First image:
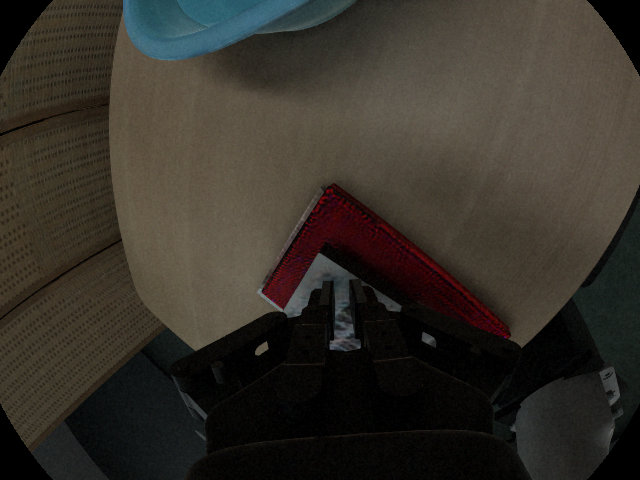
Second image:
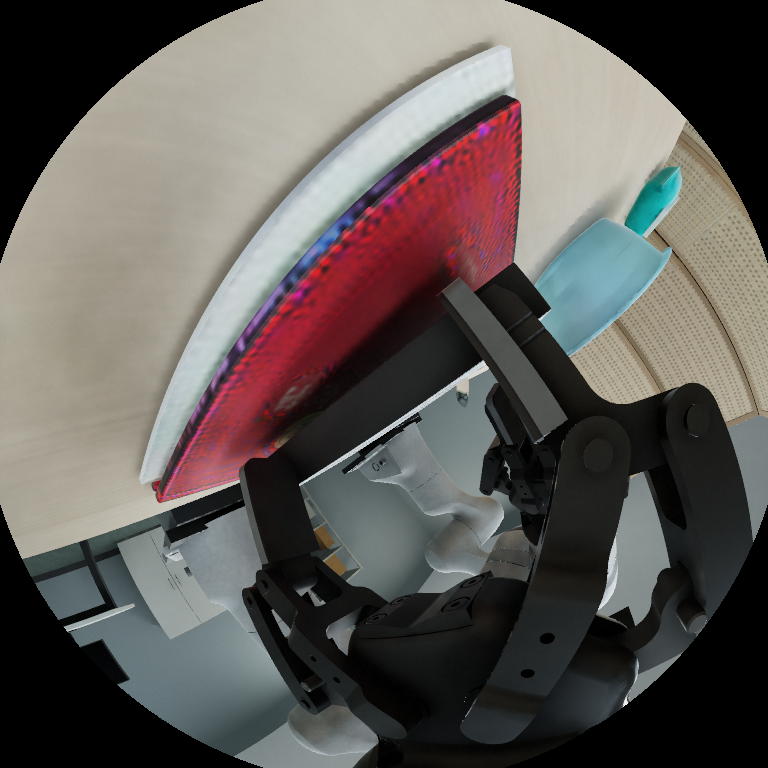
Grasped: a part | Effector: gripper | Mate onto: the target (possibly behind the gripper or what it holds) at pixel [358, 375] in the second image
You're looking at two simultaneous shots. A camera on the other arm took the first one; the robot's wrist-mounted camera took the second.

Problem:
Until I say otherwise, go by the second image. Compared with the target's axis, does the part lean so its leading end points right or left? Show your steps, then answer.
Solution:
Leading end at x=388, y=388
10 mm back along its center line: x=399, y=405
If it were straight, that would be at x=400, y=404
The difference has a component of 1.1 px left
At about 2.02 px/mm, that's 1.1 / 2.02 = 0.5 mm
Its tail end leans asin(0.5 / 10) = 3° that way, so its leading end points right
Final answer: Right

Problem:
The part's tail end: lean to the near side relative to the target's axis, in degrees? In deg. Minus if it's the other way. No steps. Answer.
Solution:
-5

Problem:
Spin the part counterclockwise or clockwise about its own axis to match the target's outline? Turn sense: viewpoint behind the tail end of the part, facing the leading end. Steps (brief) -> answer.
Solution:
Across its leading end, its midline runs from x=301, y=453 to x=509, y=297
Matched to the target, that would run from x=297, y=454 to x=509, y=299
So it's rolled about 3° counterclockwise
Final answer: Clockwise

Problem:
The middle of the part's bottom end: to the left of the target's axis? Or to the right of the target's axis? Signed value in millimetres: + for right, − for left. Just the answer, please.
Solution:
+8.5

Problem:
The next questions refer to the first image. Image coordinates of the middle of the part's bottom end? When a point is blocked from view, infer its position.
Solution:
x=369, y=325

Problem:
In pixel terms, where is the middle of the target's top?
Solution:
x=379, y=319

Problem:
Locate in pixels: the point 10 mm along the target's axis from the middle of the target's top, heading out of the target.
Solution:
x=376, y=326

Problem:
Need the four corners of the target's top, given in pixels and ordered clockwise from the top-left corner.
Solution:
x=324, y=182, x=512, y=336, x=405, y=393, x=260, y=292

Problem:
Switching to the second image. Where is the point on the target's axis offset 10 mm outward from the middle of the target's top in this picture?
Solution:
x=369, y=390

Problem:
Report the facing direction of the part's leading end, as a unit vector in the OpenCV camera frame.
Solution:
[-0.55, -0.82, 0.16]

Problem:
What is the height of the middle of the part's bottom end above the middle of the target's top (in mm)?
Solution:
15.7

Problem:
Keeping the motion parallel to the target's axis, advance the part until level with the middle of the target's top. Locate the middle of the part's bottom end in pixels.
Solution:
x=370, y=364

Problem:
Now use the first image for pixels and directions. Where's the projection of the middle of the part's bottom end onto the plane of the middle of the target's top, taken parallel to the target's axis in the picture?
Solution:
x=373, y=313

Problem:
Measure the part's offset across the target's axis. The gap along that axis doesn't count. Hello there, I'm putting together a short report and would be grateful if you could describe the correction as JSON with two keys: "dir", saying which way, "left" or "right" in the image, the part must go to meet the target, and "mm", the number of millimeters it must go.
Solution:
{"dir": "right", "mm": 6.8}

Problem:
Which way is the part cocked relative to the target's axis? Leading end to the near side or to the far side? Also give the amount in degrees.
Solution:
1 degree to the far side
